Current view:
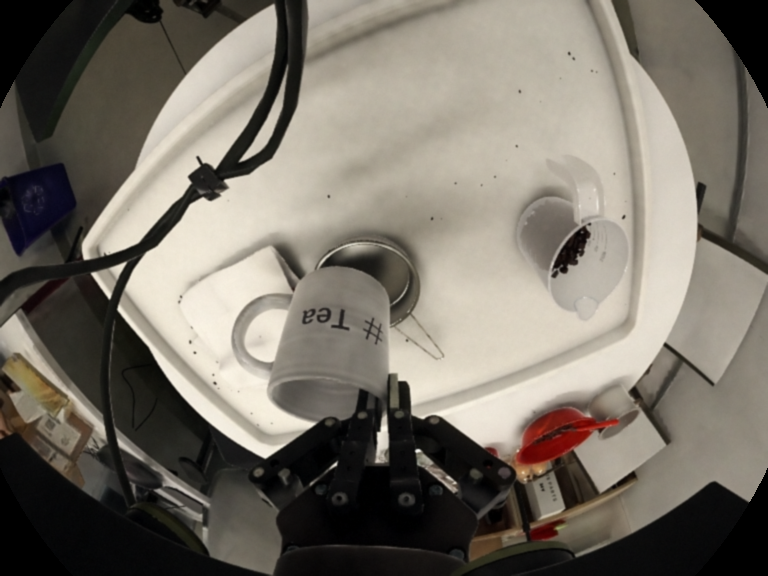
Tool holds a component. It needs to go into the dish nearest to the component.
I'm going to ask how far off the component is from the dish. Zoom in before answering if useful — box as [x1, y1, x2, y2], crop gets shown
[230, 190, 480, 440]
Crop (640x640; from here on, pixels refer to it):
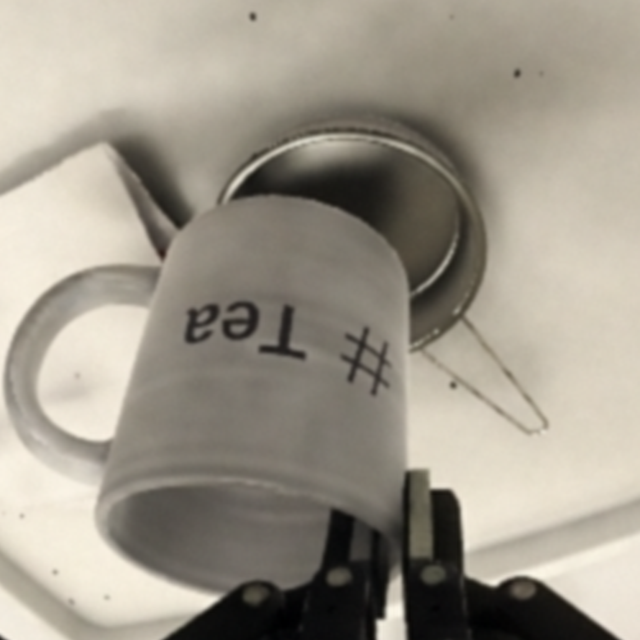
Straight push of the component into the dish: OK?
Not yet. Tilt the component's tail end 12° nearer to the camera, pivoting on its leading end. Shift the component 19 mm to the right and 4 mm nearer to the camera. Then slide it straight in.
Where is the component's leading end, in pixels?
(285, 287)
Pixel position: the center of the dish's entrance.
(346, 259)
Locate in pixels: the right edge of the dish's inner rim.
(473, 277)
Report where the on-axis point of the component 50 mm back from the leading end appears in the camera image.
(267, 412)
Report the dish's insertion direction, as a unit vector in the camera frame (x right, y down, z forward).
[-0.01, -0.53, 0.85]
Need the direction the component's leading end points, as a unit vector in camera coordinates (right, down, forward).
[0.01, -0.69, 0.72]
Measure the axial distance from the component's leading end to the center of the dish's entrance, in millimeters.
16 mm
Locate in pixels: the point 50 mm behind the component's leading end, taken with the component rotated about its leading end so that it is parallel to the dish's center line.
(266, 389)
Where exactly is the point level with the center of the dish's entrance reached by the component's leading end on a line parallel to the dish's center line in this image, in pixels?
(290, 260)
